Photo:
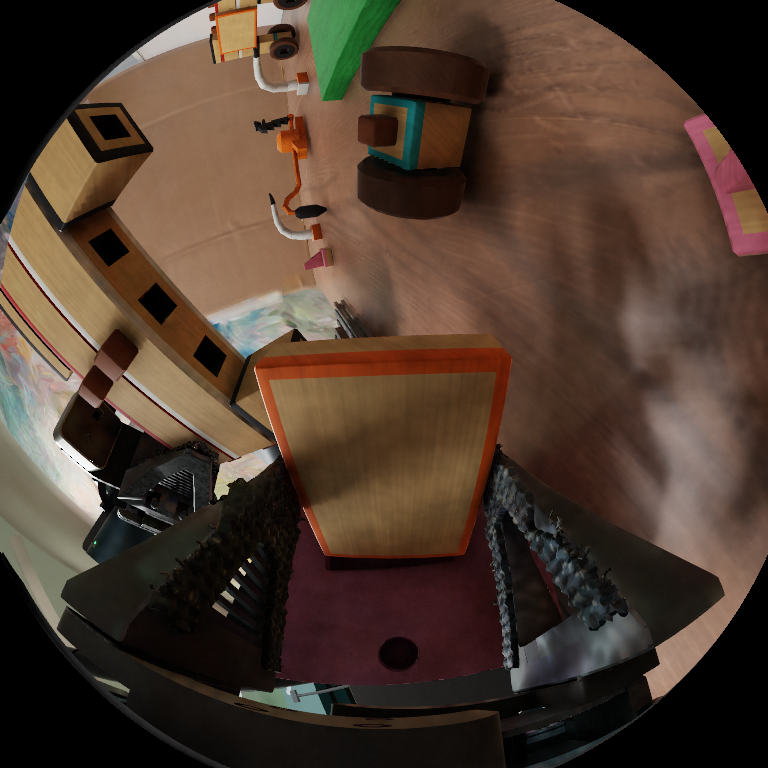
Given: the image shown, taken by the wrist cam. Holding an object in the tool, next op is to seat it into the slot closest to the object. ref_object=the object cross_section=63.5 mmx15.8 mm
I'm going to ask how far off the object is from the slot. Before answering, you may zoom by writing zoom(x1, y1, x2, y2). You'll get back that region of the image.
zoom(310, 290, 620, 600)
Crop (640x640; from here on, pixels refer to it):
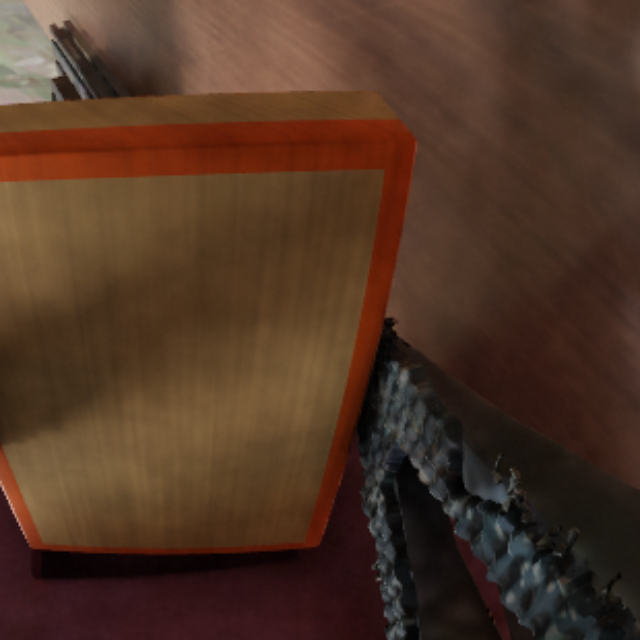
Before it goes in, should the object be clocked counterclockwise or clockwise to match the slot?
counterclockwise
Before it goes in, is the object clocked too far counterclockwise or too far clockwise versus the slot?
clockwise
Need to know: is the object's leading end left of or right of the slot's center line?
right
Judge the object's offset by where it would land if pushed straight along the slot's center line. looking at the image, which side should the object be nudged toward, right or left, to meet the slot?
left
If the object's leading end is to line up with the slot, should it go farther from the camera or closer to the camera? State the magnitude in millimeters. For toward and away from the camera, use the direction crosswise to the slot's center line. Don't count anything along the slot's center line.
farther, 0.4 mm
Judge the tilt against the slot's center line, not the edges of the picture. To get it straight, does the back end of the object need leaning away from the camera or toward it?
Toward the camera
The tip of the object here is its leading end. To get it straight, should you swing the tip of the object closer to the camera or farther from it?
farther
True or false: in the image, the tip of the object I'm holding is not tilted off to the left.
False
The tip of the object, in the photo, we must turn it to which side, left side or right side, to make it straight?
right
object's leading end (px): (174,525)
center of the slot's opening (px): (165,540)
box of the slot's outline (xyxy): [31, 491, 306, 579]
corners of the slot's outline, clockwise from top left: (33,513), (294,491), (306,557), (31,579)
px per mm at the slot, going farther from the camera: 3.8
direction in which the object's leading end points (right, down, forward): [0.06, 0.87, 0.49]
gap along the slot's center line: 12.3 mm
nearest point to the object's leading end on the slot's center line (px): (162,525)
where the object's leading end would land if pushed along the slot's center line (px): (176,540)
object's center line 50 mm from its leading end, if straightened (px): (159,428)
